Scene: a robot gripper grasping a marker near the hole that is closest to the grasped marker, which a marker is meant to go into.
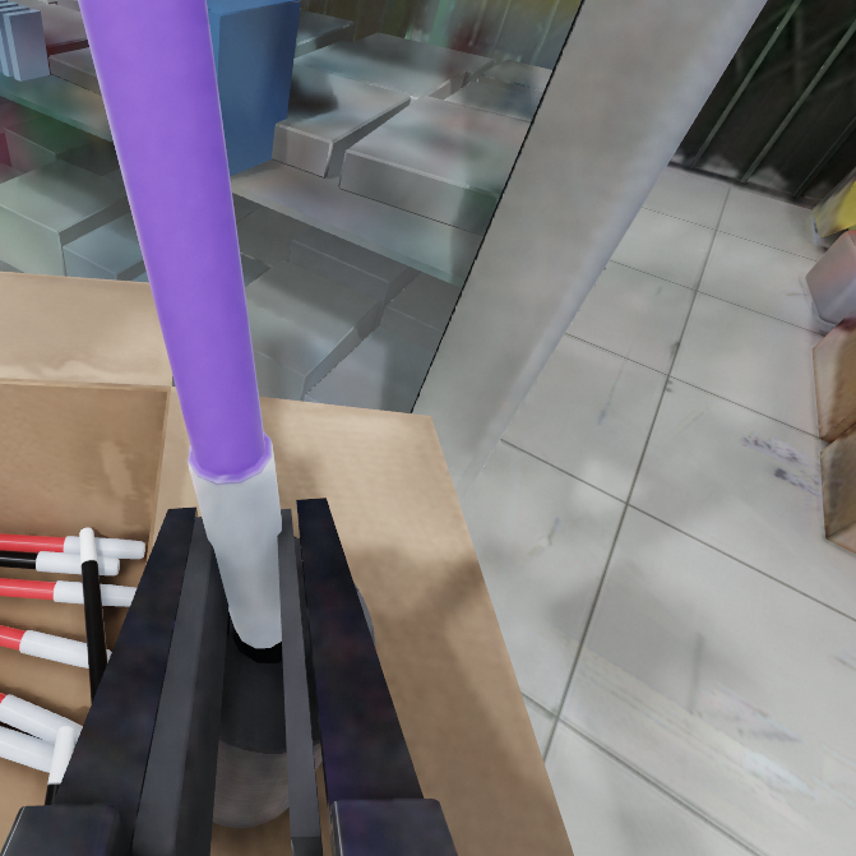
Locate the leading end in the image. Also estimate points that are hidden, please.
x=263, y=626
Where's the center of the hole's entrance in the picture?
x=266, y=625
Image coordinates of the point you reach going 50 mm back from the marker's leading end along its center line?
x=216, y=382
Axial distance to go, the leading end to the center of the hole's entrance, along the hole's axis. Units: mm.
1.1 mm
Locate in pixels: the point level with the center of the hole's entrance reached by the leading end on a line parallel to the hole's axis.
x=262, y=628
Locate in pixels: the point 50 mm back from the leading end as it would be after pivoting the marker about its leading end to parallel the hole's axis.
x=316, y=407
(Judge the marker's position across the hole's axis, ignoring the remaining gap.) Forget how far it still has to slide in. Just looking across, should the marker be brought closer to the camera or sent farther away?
farther away
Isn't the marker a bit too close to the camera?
Yes
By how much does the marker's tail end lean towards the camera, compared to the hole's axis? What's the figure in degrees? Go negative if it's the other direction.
-1
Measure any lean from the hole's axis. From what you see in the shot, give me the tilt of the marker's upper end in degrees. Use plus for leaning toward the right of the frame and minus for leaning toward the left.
-12°
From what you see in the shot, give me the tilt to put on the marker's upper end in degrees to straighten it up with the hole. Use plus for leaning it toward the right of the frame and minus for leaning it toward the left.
12°
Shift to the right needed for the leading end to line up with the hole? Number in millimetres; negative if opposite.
+0.4
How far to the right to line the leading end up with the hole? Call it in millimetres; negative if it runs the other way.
+0.4
